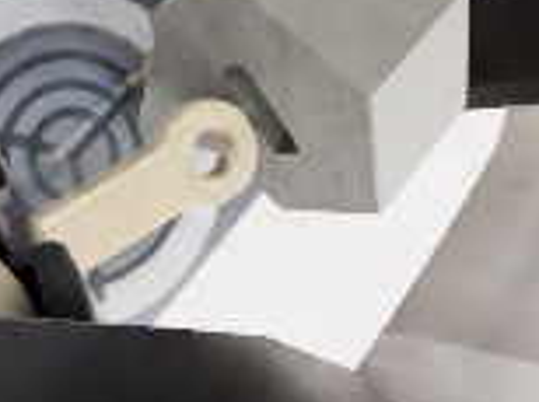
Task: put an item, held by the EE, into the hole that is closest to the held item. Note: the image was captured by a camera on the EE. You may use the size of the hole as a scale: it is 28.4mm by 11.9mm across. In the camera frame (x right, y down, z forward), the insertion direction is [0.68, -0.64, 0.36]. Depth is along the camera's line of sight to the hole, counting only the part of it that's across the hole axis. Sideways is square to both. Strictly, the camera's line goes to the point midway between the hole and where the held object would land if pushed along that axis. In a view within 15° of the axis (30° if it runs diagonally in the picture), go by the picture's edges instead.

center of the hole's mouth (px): (260, 111)
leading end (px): (245, 128)
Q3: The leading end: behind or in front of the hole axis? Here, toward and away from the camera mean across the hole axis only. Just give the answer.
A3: behind
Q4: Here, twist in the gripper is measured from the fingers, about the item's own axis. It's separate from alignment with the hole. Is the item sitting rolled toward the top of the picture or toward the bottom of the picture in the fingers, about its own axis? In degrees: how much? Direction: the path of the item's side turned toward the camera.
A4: 3 degrees down
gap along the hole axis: 2 mm
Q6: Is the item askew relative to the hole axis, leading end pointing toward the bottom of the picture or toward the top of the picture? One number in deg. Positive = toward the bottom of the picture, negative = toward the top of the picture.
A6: +12
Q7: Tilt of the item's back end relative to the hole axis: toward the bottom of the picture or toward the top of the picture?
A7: up
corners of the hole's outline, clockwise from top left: (217, 70), (243, 63), (302, 153), (275, 154)
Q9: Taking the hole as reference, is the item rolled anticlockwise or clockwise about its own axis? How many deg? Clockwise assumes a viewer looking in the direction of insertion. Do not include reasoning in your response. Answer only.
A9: 4 degrees clockwise
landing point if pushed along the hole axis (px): (248, 125)
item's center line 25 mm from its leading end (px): (171, 172)
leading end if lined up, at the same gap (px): (256, 114)
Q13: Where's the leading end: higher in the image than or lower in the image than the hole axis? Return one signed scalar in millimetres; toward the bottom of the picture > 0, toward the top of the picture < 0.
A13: +1
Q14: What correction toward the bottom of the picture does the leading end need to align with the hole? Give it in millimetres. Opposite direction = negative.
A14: -1
